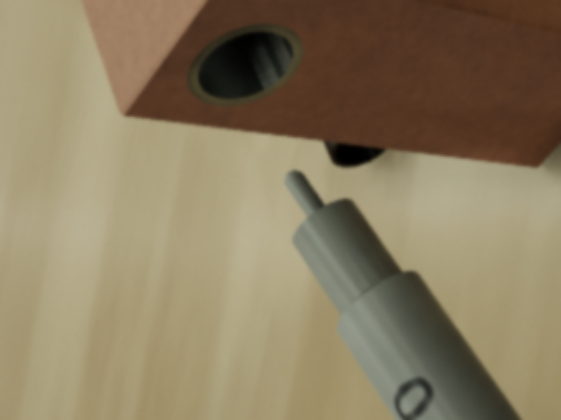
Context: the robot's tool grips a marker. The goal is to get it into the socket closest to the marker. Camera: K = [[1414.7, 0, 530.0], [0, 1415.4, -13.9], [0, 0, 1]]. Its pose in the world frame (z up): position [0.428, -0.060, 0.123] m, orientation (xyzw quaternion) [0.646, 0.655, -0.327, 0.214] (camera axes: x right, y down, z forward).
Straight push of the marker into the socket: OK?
No. Tilt the marker's back end 10° left and 7° toward the camera, pivoting on its leading end. Move the marker 2.4 mm toward the camera. Then push it straight in.
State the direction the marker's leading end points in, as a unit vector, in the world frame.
[-0.70, -0.68, 0.21]
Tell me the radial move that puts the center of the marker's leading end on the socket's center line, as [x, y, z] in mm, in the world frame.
[-1.3, 1.4, 1.5]
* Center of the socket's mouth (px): (246, 65)
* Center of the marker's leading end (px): (289, 172)
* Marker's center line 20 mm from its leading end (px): (375, 298)
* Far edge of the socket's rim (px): (257, 93)
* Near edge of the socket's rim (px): (234, 37)
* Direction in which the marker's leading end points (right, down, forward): [-0.58, -0.69, 0.44]
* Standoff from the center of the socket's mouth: 16.2 mm
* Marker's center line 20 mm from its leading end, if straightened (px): (345, 305)
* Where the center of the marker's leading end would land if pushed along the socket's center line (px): (249, 77)
